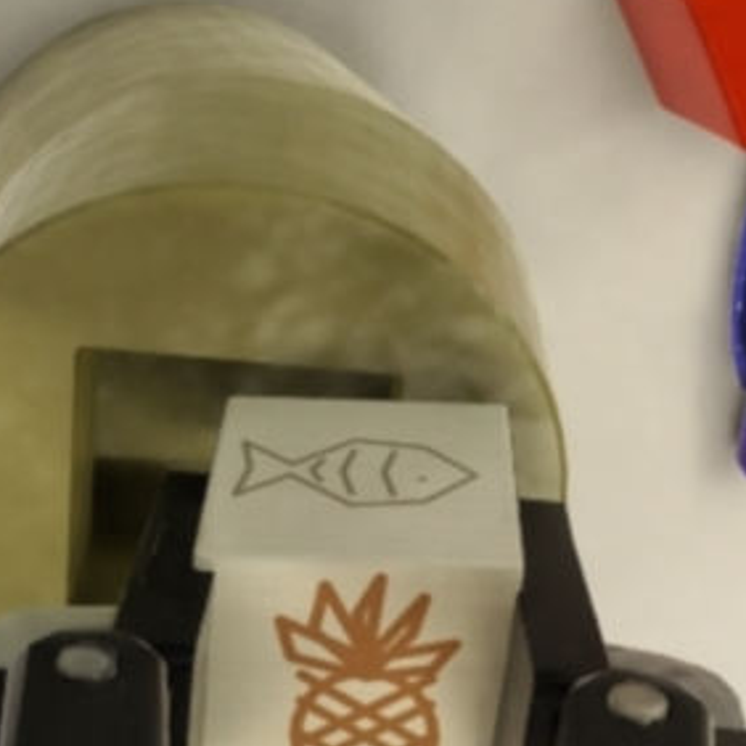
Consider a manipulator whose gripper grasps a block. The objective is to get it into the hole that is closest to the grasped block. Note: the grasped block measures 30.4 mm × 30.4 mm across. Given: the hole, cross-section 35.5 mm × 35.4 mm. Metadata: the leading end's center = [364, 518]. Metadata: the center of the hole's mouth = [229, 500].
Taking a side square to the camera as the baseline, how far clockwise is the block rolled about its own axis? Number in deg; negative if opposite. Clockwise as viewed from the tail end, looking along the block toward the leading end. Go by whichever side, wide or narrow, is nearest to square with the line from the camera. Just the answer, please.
-1.0

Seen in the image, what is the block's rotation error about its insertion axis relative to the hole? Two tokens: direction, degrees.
anticlockwise 4.4

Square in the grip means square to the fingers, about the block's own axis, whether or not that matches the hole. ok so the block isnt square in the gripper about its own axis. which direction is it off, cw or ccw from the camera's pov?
ccw

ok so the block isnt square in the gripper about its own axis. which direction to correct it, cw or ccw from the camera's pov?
cw
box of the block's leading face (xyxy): [225, 392, 509, 633]
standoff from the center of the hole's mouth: 3.1 mm
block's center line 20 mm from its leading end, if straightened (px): [362, 626]
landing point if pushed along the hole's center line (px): [364, 503]
